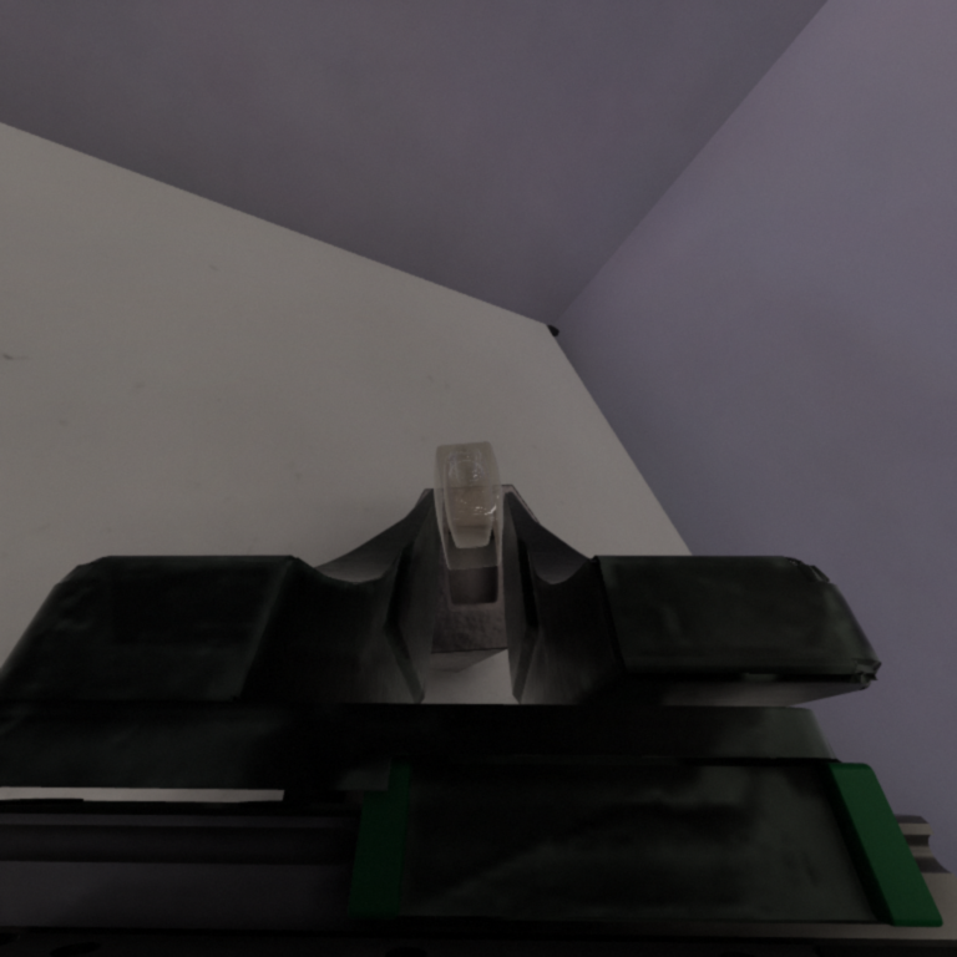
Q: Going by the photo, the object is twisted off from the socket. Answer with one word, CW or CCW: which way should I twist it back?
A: CW
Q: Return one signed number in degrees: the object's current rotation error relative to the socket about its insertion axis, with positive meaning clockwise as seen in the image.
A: -2.0
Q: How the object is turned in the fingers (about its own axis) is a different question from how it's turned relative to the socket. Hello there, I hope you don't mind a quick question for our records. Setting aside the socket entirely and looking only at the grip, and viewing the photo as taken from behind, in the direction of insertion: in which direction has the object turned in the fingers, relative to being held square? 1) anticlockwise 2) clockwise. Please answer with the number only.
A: 1
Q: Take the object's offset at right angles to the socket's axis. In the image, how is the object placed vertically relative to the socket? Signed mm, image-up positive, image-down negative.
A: +11 mm
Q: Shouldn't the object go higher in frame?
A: No
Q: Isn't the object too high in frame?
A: Yes
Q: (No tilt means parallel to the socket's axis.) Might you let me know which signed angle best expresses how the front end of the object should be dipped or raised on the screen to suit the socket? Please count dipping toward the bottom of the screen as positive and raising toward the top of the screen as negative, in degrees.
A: -15.4°
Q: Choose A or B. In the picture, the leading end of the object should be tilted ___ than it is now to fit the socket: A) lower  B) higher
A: B
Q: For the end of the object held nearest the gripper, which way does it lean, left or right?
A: left
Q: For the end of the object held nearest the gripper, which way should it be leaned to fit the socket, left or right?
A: right
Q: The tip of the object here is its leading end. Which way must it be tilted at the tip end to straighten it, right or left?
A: left
